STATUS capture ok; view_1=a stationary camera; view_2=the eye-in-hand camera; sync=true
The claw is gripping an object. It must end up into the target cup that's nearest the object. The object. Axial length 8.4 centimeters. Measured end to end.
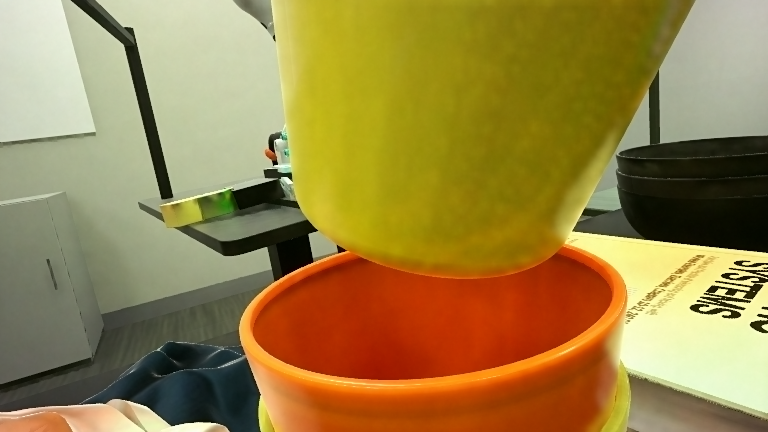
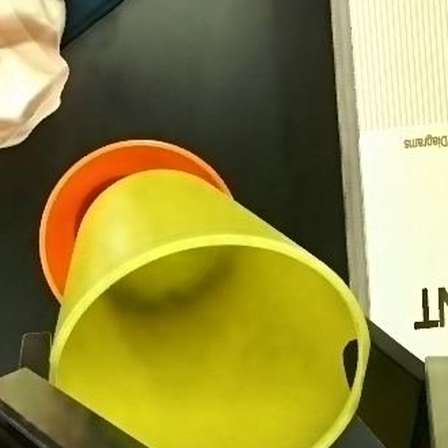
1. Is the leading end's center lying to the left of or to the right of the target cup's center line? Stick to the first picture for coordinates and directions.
Right

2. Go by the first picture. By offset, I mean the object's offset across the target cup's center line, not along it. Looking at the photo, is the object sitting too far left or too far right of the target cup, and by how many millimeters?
Too far right, 3 mm

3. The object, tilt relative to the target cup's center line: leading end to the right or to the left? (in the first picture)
Left

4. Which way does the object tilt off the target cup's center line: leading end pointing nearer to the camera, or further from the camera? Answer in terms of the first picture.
Further

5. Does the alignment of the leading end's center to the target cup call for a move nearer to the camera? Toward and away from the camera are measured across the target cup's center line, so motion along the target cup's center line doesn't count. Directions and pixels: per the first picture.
Yes
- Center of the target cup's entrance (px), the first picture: (422, 281)
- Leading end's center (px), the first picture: (426, 216)
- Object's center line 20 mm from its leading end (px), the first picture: (442, 126)
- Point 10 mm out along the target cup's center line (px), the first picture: (417, 236)
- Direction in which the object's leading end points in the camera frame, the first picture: [-0.12, 0.89, 0.43]
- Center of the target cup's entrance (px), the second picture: (140, 242)
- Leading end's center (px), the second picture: (155, 241)
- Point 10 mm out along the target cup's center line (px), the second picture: (142, 244)
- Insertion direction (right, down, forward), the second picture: [0.00, -0.08, 1.00]
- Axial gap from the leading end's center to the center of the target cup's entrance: 13 mm
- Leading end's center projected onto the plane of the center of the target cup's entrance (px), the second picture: (151, 238)
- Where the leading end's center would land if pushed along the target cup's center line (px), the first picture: (433, 274)

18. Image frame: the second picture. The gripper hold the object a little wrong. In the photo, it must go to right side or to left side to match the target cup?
Left side

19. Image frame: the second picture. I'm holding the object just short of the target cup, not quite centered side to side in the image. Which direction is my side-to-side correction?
Leftward.

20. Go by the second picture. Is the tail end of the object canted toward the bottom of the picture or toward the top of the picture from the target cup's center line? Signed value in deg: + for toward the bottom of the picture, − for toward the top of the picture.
20.1

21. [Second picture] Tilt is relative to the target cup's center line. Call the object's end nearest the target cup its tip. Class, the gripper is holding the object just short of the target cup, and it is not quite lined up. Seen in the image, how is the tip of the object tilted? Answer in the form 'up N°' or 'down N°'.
up 20.1°
